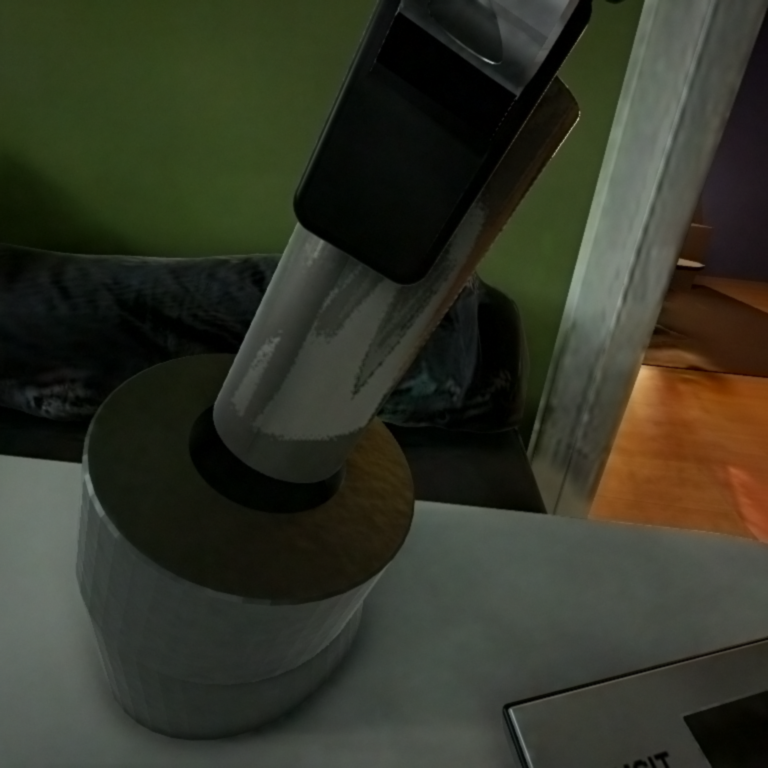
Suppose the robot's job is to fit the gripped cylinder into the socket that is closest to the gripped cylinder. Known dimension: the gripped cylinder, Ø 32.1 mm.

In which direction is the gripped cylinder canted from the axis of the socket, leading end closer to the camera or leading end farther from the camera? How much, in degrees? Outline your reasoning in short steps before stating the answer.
If it were straight, the gripped cylinder would be seen about 49° from end-on
It's seen about 53° from end-on
Its back end leans 53 - 49 = 4° farther from the camera, so its leading end points closer to the camera
Answer: 4° closer

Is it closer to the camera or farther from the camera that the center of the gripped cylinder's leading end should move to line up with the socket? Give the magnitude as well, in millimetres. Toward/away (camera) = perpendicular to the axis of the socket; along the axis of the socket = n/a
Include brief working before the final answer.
Leading end at x=282, y=430, socket at x=272, y=447
Gap along the axis ≈ 3.9 mm
Pushed straight in, it lands at x=277, y=442
Its miss has a component of 6.9 px farther from the camera
Scale that way ≈ 2.98 px/mm
Offset = 6.9 / 2.98 = 2.3 mm
Answer: 2.3 mm closer

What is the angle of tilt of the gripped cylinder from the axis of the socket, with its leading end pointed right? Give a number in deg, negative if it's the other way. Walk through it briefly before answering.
Leading end at x=282, y=430
30 mm back along its center line: x=341, y=326
If it were straight, that would be at x=324, y=323
The difference has a component of 16.6 px right
At about 5.03 px/mm, that's 16.6 / 5.03 = 3.3 mm
Its back end leans asin(3.3 / 30) = 6° that way, so its leading end points left
Answer: -6

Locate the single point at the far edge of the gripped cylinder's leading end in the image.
x=295, y=394

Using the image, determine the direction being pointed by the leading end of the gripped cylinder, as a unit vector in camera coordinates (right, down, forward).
[-0.50, 0.75, 0.44]

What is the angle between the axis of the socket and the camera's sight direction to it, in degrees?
46

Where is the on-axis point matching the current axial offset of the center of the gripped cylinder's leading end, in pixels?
x=277, y=435
